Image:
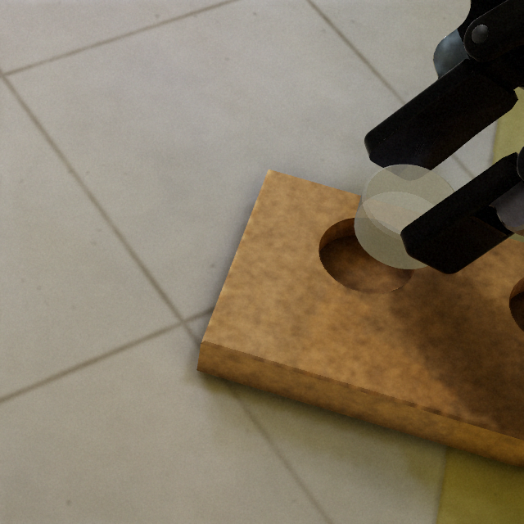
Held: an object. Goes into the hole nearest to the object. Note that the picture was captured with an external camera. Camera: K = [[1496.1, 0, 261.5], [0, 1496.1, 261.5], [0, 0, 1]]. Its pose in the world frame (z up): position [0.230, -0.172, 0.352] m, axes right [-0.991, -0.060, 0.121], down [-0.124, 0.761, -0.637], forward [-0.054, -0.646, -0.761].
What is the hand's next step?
Swing the object's rear end 3.5° away from the camera, pivoting on its bottom. Shift the object 0.007 m left and 0.004 m toward the camera. Then push it straight in.
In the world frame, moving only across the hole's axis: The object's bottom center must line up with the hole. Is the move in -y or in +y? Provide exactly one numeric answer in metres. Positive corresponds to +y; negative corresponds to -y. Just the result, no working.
0.002
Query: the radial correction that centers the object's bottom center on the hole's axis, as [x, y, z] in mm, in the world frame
[7.9, 2.4, 0.0]
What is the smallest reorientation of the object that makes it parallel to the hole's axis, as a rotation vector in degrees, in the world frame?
[4, 0, 0]
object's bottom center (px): (402, 229)
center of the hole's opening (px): (367, 254)
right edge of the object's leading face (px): (449, 243)
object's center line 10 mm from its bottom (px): (409, 207)
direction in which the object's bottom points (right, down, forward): [-0.12, 0.59, 0.80]
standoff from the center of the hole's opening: 0.010 m
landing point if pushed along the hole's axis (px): (395, 251)
